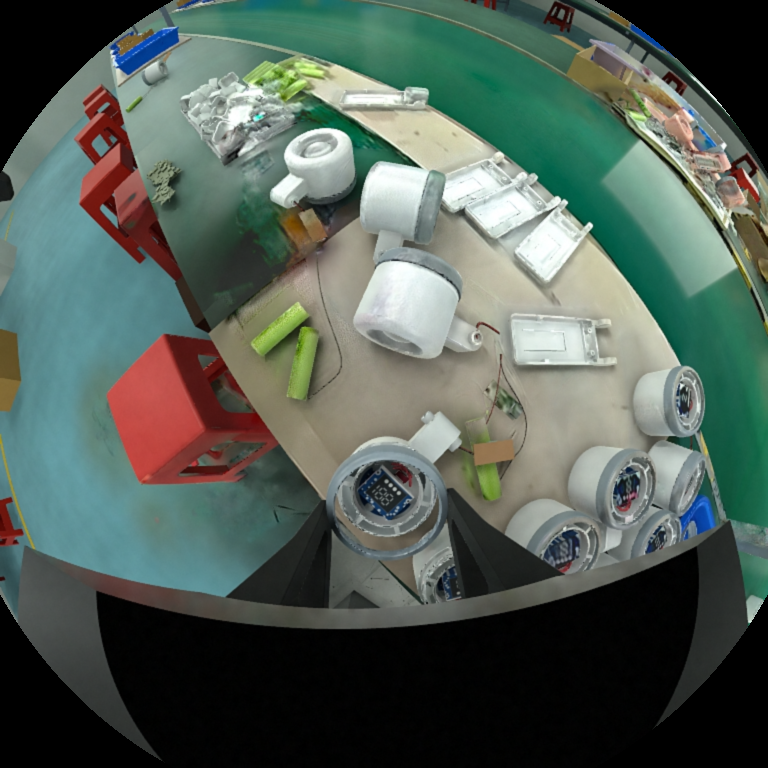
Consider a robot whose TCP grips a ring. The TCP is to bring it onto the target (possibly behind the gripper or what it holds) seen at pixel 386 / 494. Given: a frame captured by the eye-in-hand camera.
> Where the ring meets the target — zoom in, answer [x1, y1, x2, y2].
[280, 400, 480, 600]
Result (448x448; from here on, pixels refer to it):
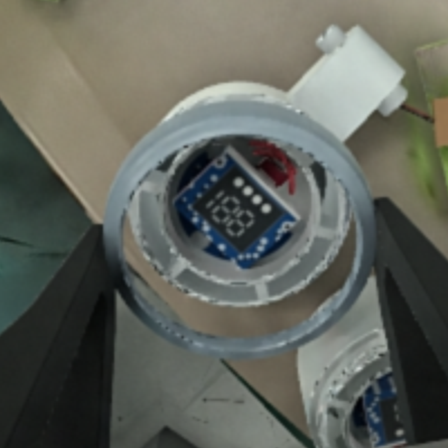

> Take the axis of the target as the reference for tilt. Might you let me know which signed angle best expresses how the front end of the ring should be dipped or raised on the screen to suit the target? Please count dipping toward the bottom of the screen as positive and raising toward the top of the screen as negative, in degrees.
+6°

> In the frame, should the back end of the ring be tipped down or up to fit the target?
up

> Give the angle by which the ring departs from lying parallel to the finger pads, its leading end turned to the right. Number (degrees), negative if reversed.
0

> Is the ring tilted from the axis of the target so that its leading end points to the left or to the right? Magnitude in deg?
0°
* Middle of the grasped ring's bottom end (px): (240, 229)
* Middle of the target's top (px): (239, 211)
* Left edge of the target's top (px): (133, 209)
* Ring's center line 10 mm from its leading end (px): (240, 247)
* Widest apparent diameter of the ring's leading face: 267 px
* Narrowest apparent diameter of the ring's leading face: 241 px
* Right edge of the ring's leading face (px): (373, 226)
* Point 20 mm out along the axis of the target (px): (239, 234)
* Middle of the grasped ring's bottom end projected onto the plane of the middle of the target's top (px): (240, 213)
